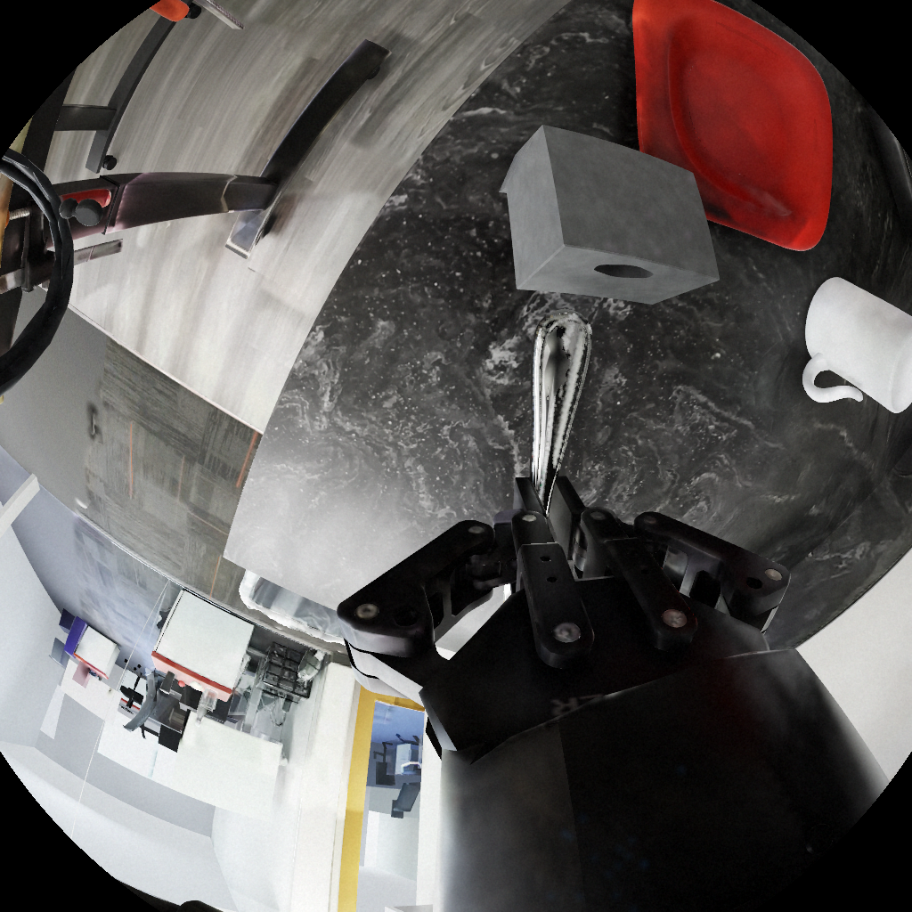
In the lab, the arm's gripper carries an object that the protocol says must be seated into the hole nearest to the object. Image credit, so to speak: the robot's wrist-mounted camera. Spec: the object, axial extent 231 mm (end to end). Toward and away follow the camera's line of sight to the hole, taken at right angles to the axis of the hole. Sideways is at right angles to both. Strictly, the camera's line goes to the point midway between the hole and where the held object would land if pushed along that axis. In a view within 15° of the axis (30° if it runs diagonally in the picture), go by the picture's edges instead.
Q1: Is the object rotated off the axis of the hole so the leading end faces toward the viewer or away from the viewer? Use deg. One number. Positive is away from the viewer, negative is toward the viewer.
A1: -30
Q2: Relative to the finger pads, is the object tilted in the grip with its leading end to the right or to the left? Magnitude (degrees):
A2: 1 degree right
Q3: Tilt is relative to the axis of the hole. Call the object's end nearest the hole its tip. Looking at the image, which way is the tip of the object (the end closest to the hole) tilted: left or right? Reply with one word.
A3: right
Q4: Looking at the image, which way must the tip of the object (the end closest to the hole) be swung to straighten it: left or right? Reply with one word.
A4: left
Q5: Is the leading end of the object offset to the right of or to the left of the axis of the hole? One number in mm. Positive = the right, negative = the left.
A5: -21.4
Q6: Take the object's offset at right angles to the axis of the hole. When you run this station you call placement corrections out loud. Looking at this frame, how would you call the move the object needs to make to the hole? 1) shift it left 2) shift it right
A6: 2
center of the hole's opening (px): (624, 271)
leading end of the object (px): (566, 309)
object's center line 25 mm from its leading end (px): (559, 376)
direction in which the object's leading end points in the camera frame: [-0.03, -0.78, -0.63]
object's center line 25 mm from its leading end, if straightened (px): (571, 384)
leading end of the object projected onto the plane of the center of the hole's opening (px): (562, 270)
